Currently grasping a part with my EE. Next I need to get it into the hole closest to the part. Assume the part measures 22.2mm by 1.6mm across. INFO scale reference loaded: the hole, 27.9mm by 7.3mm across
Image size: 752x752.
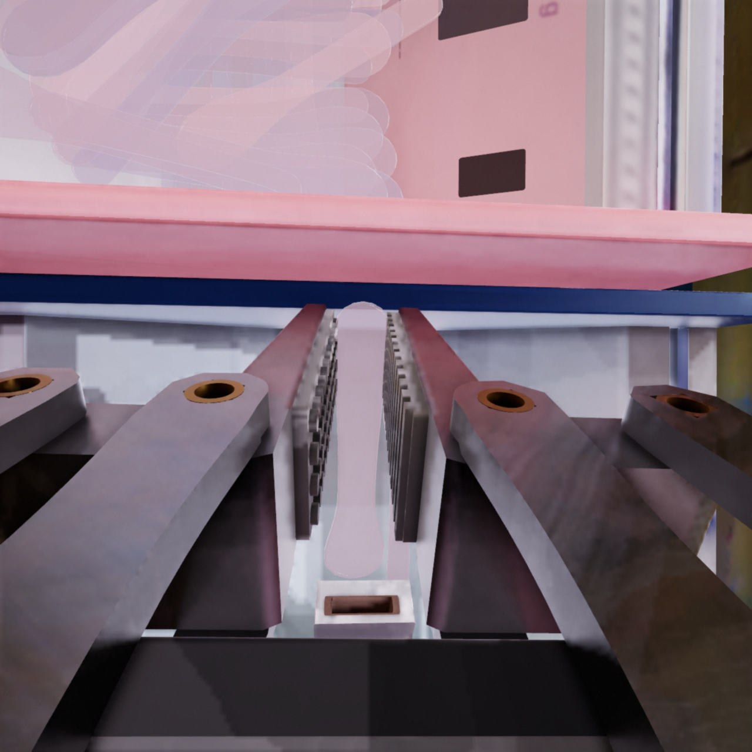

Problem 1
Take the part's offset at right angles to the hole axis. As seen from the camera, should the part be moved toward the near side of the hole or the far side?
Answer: far
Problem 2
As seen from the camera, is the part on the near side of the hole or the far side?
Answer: near
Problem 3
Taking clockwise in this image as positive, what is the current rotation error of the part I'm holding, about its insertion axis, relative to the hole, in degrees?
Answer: -2°
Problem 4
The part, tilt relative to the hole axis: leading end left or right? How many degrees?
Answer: right, 1 degree
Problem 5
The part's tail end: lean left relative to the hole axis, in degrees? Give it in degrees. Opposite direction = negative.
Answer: +1
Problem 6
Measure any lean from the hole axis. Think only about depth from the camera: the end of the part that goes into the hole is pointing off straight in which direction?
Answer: Away from the camera
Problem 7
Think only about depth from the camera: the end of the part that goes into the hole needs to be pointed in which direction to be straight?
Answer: Toward the camera
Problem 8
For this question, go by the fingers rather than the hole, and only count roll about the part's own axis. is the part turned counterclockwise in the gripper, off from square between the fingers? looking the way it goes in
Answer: yes
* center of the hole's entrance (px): [362, 605]
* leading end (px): [353, 576]
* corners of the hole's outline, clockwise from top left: [331, 597], [392, 596], [393, 612], [330, 613]
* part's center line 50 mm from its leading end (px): [356, 498]
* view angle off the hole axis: 30 degrees
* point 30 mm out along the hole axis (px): [365, 564]
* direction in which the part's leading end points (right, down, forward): [-0.05, 0.79, 0.61]
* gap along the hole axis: 33 mm
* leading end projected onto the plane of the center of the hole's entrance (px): [350, 621]
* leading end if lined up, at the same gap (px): [366, 560]
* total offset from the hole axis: 9 mm
